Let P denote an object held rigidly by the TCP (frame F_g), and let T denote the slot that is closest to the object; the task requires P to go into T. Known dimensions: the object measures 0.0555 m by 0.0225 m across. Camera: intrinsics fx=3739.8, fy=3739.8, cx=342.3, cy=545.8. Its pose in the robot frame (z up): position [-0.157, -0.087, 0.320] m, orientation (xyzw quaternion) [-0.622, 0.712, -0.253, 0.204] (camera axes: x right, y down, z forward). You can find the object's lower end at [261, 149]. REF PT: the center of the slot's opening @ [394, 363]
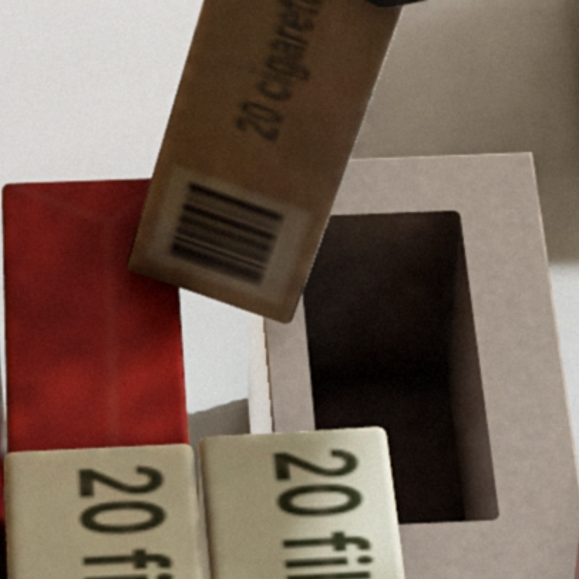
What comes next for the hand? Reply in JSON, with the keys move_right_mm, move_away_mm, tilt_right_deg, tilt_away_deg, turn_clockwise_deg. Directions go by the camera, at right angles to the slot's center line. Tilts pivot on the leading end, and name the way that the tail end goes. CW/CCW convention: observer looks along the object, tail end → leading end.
{"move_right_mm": 18.9, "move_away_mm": -8.0, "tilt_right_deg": -12, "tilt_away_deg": 3, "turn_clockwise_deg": -18}
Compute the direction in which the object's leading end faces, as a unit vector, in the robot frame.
[0.08, 0.19, -0.98]
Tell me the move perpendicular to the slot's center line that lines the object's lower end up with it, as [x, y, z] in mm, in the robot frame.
[-11.0, -17.3, 0.0]
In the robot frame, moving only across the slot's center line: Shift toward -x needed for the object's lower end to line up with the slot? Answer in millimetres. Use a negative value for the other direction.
11.0
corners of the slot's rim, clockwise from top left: [295, 216], [459, 210], [500, 520], [324, 528]
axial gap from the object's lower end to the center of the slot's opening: 33.1 mm
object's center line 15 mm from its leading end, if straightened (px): [262, 68]
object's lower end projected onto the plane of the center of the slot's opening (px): [259, 315]
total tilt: 12°
